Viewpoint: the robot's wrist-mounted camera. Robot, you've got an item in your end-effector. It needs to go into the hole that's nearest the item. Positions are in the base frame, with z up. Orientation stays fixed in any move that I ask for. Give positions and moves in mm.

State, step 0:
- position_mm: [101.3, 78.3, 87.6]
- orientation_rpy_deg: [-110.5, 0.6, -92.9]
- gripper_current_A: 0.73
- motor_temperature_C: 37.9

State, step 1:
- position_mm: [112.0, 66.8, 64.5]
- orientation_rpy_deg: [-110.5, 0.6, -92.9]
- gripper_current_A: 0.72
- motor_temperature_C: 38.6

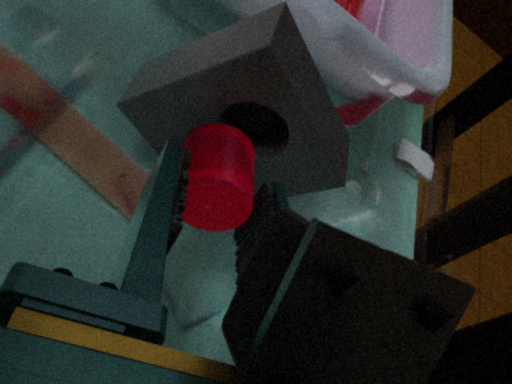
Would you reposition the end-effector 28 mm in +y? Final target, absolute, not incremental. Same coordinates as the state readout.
[112.0, 94.8, 64.5]

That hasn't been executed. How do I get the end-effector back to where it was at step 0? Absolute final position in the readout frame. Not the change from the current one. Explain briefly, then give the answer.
Now at [112.0, 66.8, 64.5]
Move by [-10.7, 11.5, 23.1]
x: 112.0 - 10.7 = 101.3
y: 66.8 + 11.5 = 78.3
z: 64.5 + 23.1 = 87.6
Answer: [101.3, 78.3, 87.6]
